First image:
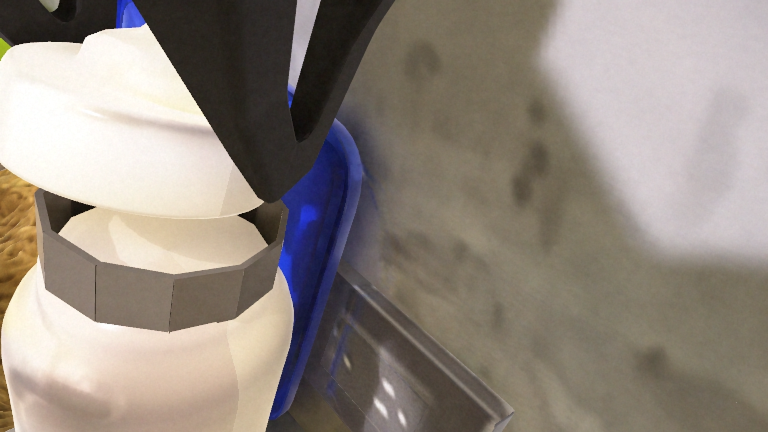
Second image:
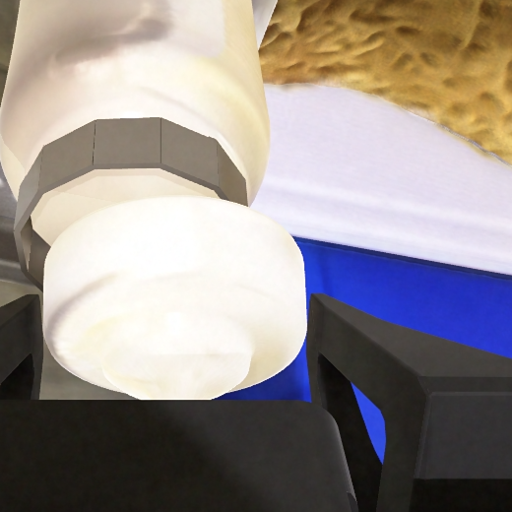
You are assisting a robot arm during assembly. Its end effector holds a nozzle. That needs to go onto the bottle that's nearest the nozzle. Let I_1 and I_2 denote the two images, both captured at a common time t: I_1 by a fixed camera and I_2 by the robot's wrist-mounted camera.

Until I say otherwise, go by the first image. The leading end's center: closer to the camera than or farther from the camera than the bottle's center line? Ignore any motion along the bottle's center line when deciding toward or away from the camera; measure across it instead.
Farther
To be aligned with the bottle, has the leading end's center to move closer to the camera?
Yes
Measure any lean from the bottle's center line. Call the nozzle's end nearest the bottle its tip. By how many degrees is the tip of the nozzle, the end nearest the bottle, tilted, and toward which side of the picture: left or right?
8° to the left
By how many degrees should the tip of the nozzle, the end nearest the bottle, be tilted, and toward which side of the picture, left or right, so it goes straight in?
8° to the right
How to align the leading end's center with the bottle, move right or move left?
Right
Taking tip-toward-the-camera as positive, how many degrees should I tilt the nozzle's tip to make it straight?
-8 degrees
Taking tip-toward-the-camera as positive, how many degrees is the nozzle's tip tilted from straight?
8 degrees
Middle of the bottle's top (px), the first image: (173, 201)
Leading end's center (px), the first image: (146, 161)
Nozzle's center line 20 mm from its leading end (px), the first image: (167, 72)
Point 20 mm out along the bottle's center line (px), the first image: (182, 116)
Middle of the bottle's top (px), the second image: (132, 251)
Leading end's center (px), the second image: (174, 271)
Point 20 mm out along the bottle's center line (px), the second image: (130, 325)
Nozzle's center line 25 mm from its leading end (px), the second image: (175, 382)
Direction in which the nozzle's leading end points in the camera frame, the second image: [0.01, -0.88, 0.48]
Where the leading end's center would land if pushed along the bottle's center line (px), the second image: (173, 251)
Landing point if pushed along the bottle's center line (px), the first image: (145, 183)
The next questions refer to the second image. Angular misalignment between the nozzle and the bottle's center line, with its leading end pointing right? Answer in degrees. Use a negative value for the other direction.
0
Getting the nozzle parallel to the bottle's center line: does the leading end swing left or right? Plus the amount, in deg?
0°
